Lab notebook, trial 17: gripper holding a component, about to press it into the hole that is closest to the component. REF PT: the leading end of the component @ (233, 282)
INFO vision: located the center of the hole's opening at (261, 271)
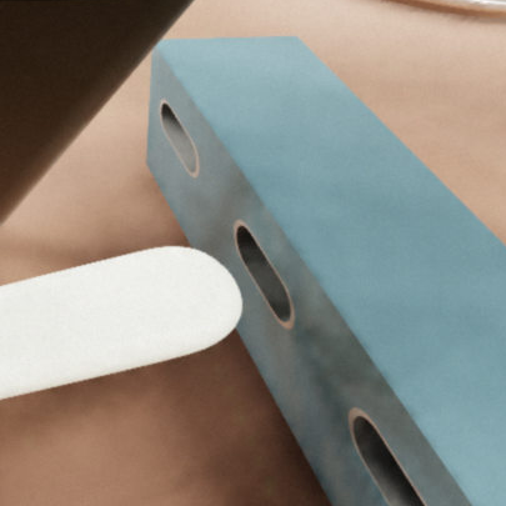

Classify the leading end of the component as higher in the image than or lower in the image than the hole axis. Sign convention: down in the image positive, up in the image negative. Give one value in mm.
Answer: 0.6

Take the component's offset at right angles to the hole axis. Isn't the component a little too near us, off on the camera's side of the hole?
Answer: Yes

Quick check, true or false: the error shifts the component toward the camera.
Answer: True

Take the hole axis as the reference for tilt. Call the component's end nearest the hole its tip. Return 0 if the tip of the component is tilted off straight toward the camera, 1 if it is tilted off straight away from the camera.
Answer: 1
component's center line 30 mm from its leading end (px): (62, 324)
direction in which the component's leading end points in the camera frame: [0.74, -0.10, 0.66]
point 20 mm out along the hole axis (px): (162, 297)
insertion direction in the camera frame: [0.80, -0.14, 0.59]
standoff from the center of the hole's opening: 8.0 mm
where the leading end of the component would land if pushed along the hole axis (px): (271, 272)
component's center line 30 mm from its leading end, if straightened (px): (60, 327)
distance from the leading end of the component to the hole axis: 4.9 mm
